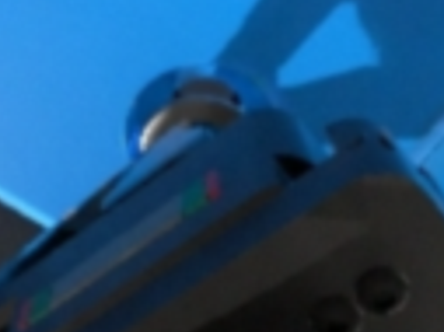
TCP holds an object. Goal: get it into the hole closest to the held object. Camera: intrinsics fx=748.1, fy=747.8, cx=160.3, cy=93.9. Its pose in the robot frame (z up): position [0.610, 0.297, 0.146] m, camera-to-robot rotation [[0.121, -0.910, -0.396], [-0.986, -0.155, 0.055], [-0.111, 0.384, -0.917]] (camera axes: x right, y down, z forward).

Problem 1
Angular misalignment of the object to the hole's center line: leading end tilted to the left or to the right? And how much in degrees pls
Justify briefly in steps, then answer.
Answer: Leading end at x=201, y=146
10 mm back along its center line: x=199, y=169
If it were straight, that would be at x=198, y=164
The difference has a component of 1.5 px to the right
At about 4.18 px/mm, that's 1.5 / 4.18 = 0.4 mm
Its tail end leans asin(0.4 / 10) = 2° that way, so its leading end points to the left
Answer: Left, 2°
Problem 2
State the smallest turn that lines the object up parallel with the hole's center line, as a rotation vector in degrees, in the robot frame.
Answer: [-2, 7, 0]
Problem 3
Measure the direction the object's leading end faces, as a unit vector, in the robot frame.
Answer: [0.12, 0.04, -0.99]
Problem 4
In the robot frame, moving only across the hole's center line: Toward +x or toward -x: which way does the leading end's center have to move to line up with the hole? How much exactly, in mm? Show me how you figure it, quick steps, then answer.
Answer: Move to the right ≈ -0.1 mm, along [0.02, -1.00, 0.00]
Move away from the viewer ≈ 0.4 mm, along [-1.00, -0.02, 0.00]
x: -0.1 × 0.02 + 0.4 × -1.0 = -0.4 mm
Answer: -x, 0.4 mm
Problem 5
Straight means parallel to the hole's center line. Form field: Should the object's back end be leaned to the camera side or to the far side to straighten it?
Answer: The back end should be leaned 7° to the camera side.
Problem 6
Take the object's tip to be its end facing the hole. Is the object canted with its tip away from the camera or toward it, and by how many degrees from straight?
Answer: Tip toward the camera, 7°
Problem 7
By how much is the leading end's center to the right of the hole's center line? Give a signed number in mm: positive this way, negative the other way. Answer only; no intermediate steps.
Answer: +0.1
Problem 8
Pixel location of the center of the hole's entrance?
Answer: x=202, y=137
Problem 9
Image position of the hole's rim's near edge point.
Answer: x=212, y=65
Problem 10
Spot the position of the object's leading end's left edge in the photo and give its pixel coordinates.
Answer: x=142, y=138
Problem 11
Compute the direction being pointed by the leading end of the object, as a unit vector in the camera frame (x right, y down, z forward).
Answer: [0.09, -0.50, 0.86]
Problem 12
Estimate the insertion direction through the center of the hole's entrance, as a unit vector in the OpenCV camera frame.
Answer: [0.11, -0.38, 0.92]
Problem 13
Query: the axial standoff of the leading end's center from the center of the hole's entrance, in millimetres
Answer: 5.9 mm
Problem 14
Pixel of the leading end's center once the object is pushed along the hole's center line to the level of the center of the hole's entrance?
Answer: x=202, y=135
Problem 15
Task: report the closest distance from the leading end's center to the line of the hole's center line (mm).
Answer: 0.5 mm
